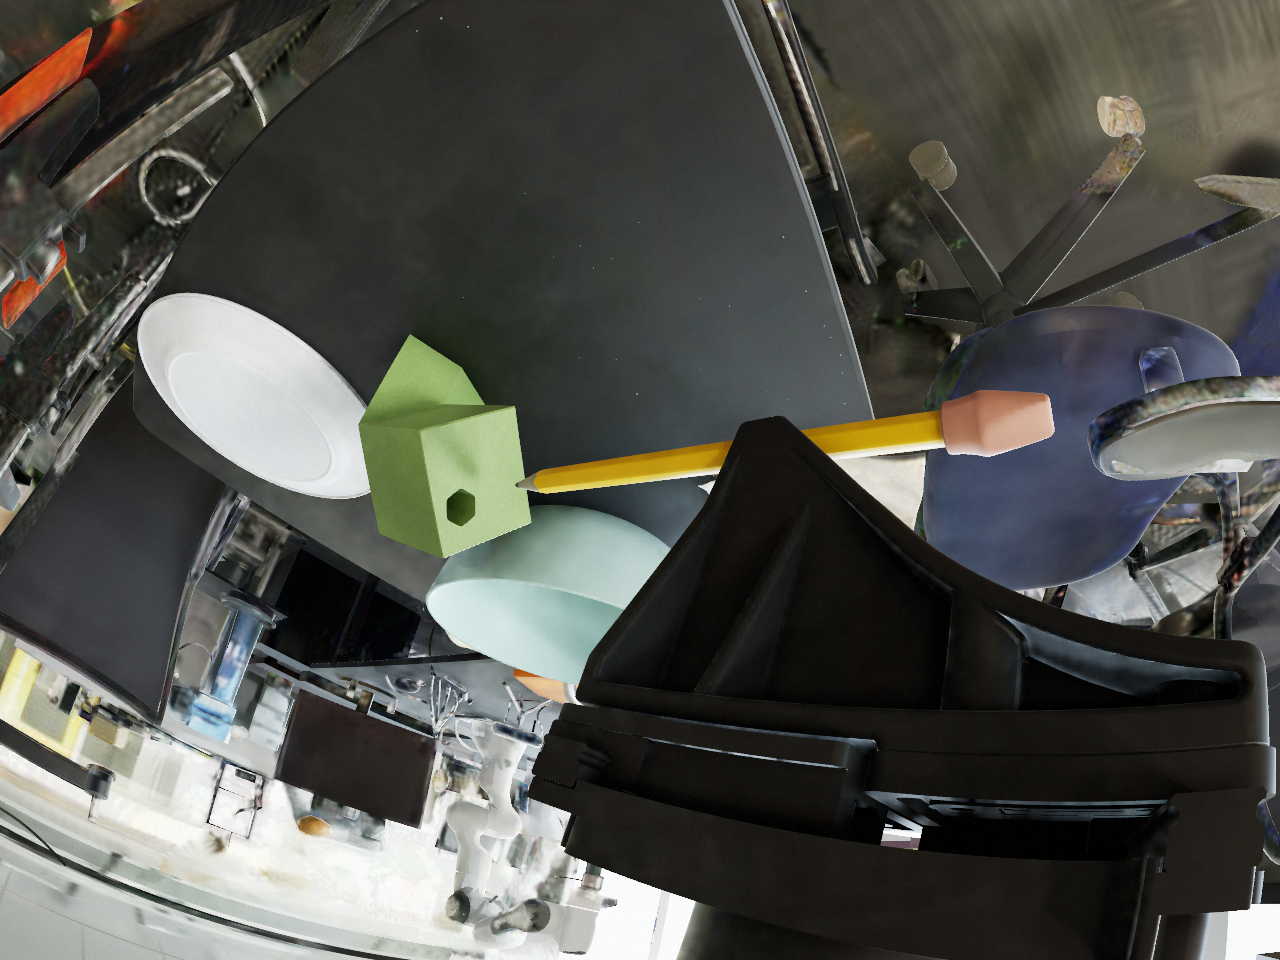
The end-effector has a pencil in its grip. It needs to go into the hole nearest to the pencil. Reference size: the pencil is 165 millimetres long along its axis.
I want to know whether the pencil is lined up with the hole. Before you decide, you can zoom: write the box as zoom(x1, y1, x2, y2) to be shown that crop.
zoom(420, 390, 590, 560)
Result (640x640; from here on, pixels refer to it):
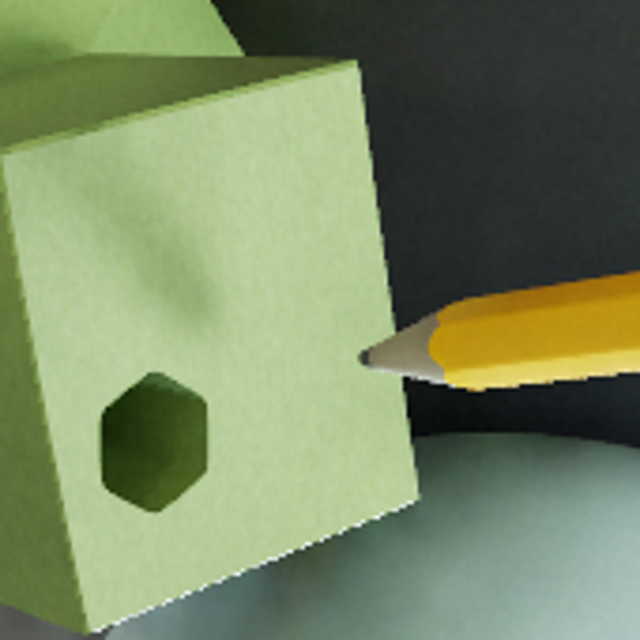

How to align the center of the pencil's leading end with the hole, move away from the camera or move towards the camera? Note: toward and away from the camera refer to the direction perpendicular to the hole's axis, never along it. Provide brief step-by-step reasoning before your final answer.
Leading end at [363, 359], hole at [155, 442]
Gap along the axis ≈ 18.6 mm
Pushed straight in, it lands at [246, 338]
Its miss has a component of 67.9 px away from the camera
Scale that way ≈ 8.37 px/mm
Offset = 67.9 / 8.37 = 8.1 mm
So: towards

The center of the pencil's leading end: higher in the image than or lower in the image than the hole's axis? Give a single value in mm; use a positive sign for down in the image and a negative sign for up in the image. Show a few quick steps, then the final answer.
Leading end at [363, 359], hole at [155, 442]
Gap along the axis ≈ 18.6 mm
Pushed straight in, it lands at [246, 338]
Its miss has a component of 121.6 px up in the image
Scale that way ≈ 10.36 px/mm
Offset = 121.6 / 10.36 = 11.7 mm
So: -11.7

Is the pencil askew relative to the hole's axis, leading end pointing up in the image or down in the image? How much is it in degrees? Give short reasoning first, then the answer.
Leading end at [363, 359]
30 mm back along its center line: [585, 328]
If it were straight, that would be at [588, 399]
The difference has a component of 67.8 px up in the image
At about 12.1 px/mm, that's 67.8 / 12.1 = 5.6 mm
Its back end leans asin(5.6 / 30) = 11° that way, so its leading end points down in the image
So: 11° down

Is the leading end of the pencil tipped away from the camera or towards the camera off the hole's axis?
away

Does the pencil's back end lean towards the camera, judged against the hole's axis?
yes

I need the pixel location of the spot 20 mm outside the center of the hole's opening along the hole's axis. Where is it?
[277, 473]
